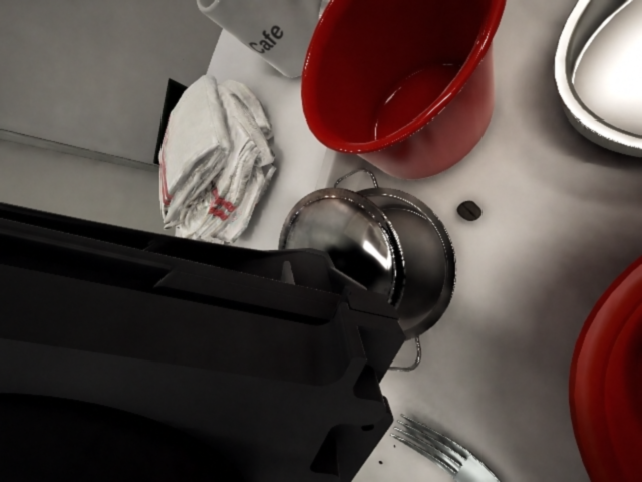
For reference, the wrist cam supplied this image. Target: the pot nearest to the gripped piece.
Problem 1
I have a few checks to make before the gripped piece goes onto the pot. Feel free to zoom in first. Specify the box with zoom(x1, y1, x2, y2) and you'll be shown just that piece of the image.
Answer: zoom(210, 80, 570, 440)
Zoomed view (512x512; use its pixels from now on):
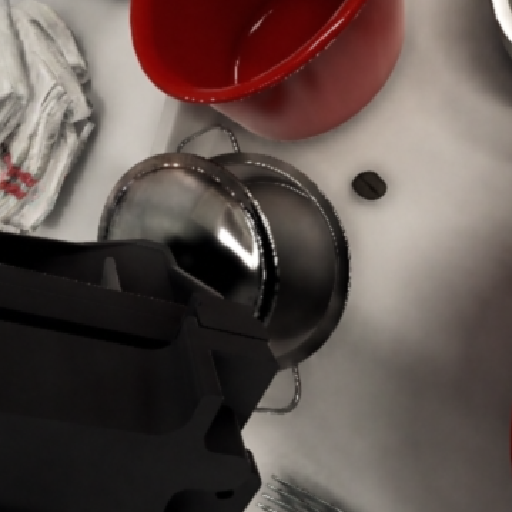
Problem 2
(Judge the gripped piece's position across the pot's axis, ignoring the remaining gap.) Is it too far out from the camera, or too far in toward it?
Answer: Too far out from the camera, 19.1 mm.
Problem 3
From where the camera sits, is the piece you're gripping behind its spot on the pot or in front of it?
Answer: Behind
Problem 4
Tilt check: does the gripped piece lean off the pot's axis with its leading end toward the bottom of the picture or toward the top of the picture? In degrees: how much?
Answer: Up, 7 degrees
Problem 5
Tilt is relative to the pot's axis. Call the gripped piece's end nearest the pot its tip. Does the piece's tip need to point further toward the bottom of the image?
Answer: Yes
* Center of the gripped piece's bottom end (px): (171, 261)
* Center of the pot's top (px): (225, 261)
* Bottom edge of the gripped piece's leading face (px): (189, 354)
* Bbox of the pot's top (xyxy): [144, 152, 351, 374]
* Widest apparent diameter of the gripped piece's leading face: 191 px
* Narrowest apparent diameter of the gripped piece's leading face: 154 px
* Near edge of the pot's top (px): (350, 247)
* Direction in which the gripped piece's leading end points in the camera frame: [0.60, -0.10, 0.79]
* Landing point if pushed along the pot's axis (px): (189, 259)
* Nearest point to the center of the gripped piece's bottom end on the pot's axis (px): (208, 264)
